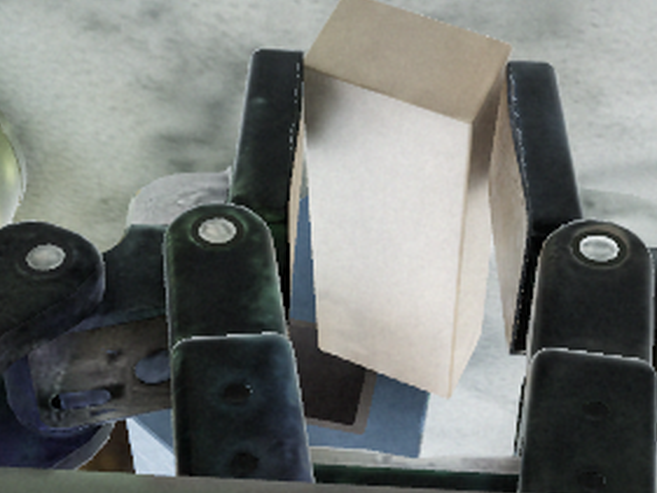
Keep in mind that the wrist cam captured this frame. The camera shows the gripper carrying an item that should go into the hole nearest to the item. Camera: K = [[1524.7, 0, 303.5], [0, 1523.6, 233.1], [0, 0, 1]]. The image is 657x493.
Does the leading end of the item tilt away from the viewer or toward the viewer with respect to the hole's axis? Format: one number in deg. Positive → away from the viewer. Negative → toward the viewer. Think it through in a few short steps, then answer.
If it were straight, the item would be seen about 31° from end-on
It's seen about 30° from end-on
Its rear end leans 31 - 30 = 1° toward the viewer, so its leading end points away from the viewer
Answer: 1
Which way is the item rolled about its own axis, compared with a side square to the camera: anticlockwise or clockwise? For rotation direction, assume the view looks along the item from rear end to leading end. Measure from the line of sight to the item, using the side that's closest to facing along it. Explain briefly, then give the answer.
Across its leading end, its midline runs from (335, 316) to (466, 366)
Square to the camera, that would run from (328, 339) to (471, 343)
So it's rolled about 22° clockwise
Answer: Clockwise
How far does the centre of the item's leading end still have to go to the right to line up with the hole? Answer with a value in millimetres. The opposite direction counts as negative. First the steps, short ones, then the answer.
Leading end at (399, 341), hole at (287, 367)
Gap along the axis ≈ 10.6 mm
Pushed straight in, it lands at (395, 371)
Its miss has a component of 108.9 px to the right
Scale that way ≈ 5.62 px/mm
Offset = 108.9 / 5.62 = 19.4 mm
Answer: -19.4
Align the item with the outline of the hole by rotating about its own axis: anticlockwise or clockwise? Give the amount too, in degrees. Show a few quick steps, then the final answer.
Across its leading end, its midline runs from (335, 316) to (466, 366)
Matched to the hole, that would run from (330, 329) to (470, 353)
So it's rolled about 13° clockwise
Answer: Anticlockwise, 13 degrees
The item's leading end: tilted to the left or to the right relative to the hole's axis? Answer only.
Right
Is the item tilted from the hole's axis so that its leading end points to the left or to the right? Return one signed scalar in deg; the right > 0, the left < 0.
3
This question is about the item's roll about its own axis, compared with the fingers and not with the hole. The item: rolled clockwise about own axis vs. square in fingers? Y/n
Yes
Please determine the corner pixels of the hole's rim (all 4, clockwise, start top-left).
(223, 311), (372, 340), (353, 426), (198, 395)
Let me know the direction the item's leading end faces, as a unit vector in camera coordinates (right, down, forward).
[0.04, 0.56, 0.83]
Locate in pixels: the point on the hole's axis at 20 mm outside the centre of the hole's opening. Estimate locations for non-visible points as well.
(287, 308)
